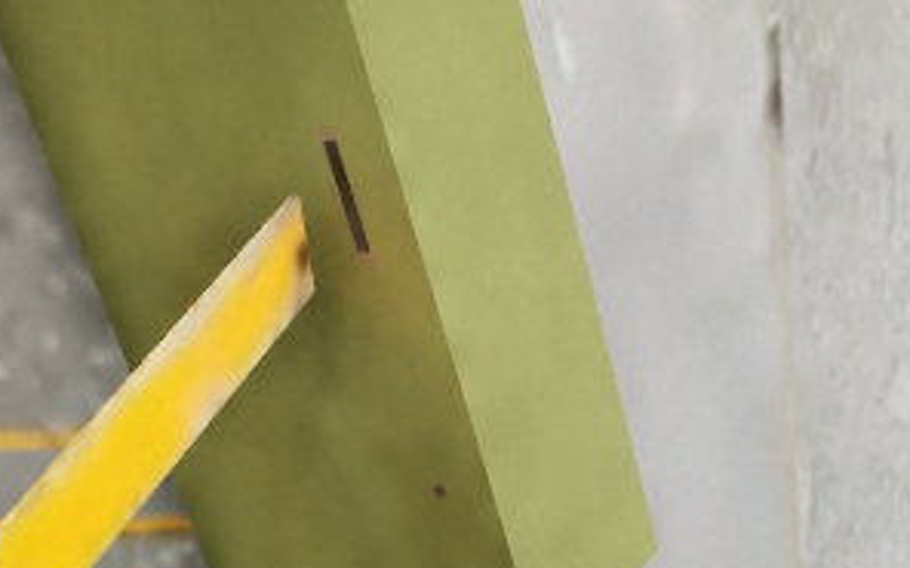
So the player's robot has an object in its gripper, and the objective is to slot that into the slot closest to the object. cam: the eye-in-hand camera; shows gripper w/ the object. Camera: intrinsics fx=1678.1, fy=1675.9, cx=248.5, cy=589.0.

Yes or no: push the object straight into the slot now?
No. Tilt the object's back end 9° toward the top of the picture and 8° to the far side, pivoting on its leading end. Twist it 14° counterclockwise, as seen from its back end. Shift the object 1.2 mm toward the top of the picture and 5.9 mm to the near side. Then push it straight in.
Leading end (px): (304, 242)
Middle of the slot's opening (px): (347, 197)
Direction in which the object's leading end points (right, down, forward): [0.43, -0.63, 0.64]
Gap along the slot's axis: 2.9 mm
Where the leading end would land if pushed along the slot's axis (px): (320, 231)
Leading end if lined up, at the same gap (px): (330, 209)
